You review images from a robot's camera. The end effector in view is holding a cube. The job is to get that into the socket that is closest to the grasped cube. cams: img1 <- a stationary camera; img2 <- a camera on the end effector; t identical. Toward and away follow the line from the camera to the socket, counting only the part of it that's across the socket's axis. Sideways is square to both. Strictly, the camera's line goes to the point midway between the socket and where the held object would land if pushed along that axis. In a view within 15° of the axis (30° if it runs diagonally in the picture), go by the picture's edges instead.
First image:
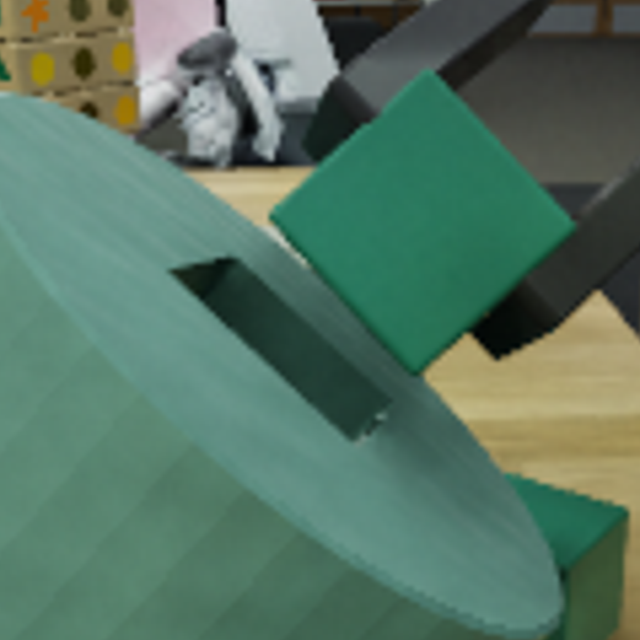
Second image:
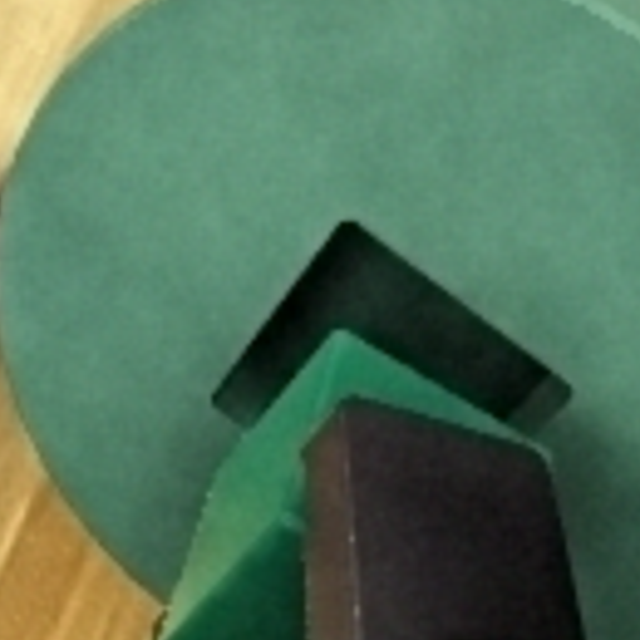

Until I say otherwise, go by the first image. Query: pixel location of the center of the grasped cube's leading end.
(343, 303)

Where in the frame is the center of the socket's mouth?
(290, 342)

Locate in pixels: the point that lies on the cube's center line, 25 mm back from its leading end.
(492, 166)

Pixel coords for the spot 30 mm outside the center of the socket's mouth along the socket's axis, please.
(457, 157)

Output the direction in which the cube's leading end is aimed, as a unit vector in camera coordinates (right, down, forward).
[-0.74, 0.67, -0.01]

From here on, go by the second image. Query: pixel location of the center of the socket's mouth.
(383, 396)

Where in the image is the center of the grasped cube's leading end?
(380, 460)

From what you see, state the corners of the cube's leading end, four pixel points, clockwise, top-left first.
(339, 320), (558, 450), (414, 578), (215, 469)

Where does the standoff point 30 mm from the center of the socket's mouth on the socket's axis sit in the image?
(289, 569)

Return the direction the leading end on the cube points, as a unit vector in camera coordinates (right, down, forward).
[0.17, -0.68, 0.71]

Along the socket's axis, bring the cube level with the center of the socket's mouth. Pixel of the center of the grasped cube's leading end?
(399, 422)

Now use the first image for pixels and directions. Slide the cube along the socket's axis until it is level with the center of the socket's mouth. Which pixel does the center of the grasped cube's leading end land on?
(303, 346)

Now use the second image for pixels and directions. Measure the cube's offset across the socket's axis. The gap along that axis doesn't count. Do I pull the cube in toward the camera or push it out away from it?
Pull it in toward the camera, 1.9 mm.

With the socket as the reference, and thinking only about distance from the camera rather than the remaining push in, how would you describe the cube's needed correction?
Closer to the camera

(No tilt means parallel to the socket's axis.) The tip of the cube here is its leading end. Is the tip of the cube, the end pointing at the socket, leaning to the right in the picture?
No

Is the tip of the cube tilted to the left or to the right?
The tip is tilted to the left.

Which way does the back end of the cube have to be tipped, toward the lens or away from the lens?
Toward the lens

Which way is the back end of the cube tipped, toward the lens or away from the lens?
Away from the lens

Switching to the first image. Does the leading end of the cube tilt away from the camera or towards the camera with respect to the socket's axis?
Towards

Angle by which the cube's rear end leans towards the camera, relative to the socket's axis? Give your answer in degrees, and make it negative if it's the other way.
-11
